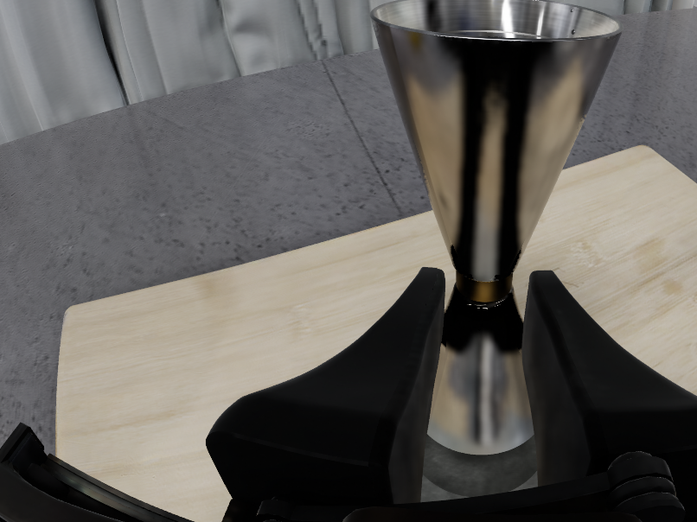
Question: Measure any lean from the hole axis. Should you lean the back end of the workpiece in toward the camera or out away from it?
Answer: toward
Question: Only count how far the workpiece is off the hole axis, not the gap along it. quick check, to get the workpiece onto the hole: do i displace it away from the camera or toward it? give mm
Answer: toward the camera, 10.0 mm
